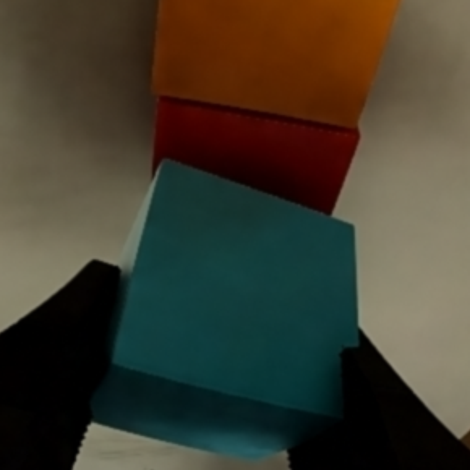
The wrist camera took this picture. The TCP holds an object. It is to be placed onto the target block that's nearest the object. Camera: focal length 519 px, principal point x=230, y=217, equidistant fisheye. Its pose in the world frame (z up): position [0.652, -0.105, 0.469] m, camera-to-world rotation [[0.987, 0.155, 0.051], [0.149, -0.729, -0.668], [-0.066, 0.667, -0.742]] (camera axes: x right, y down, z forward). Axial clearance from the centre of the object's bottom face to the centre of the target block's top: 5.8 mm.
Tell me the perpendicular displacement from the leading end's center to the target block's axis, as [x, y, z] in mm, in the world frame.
[2.2, 9.1, 0.0]
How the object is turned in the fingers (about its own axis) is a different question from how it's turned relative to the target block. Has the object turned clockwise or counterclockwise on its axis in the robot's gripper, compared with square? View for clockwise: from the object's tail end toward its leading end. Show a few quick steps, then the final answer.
Across its leading end, its midline runs from x=135, y=216 to x=307, y=271
Square in the fingers, that would run from x=133, y=225 to x=313, y=264
So it's rolled about 10° clockwise
Answer: clockwise
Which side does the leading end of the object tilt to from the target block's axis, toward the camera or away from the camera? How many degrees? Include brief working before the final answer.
Leading end at x=225, y=245
30 mm back along its center line: x=206, y=375
If it were straight, that would be at x=212, y=364
The difference has a component of 13.9 px away from the camera
At about 2.79 px/mm, that's 13.9 / 2.79 = 5.0 mm
Its tail end leans asin(5.0 / 30) = 10° that way, so its leading end points toward the camera
Answer: toward, 10 degrees
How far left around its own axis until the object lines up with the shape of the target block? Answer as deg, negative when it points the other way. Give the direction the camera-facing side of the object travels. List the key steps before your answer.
Across its leading end, its midline runs from x=135, y=216 to x=307, y=271
Matched to the target block, that would run from x=133, y=229 to x=316, y=260
So it's rolled about 14° right
Answer: 14
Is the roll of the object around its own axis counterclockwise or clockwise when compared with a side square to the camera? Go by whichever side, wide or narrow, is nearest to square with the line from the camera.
clockwise
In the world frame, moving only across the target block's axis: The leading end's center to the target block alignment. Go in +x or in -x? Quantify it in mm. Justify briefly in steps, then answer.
Move right ≈ 3.0 mm, along [1.00, 0.09, 0.00]
Move away from the camera ≈ -8.9 mm, along [0.09, -1.00, 0.00]
x: 3.0 × 1.0 + -8.9 × 0.09 = 2.2 mm
Answer: +x, 2.2 mm
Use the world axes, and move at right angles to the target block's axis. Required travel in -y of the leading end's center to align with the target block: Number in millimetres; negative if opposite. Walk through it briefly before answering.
Move right ≈ 3.0 mm, along [1.00, 0.09, 0.00]
Move away from the camera ≈ -8.9 mm, along [0.09, -1.00, 0.00]
y: 3.0 × 0.09 + -8.9 × -1.0 = 9.2 mm
Answer: -9.2
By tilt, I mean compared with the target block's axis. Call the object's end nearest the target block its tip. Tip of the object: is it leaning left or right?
Right.
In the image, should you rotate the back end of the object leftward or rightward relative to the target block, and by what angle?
Rightward, 2°
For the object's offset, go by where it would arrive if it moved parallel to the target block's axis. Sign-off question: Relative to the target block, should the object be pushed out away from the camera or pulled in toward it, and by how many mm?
In toward the camera, 8.9 mm
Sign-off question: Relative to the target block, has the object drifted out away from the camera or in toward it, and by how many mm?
Out away from the camera, 8.9 mm
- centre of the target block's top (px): x=243, y=197
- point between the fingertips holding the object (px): x=208, y=323
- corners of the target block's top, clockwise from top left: x=155, y=100, x=363, y=135, x=311, y=273, x=145, y=248
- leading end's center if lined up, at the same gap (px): x=242, y=215
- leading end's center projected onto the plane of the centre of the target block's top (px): x=227, y=226
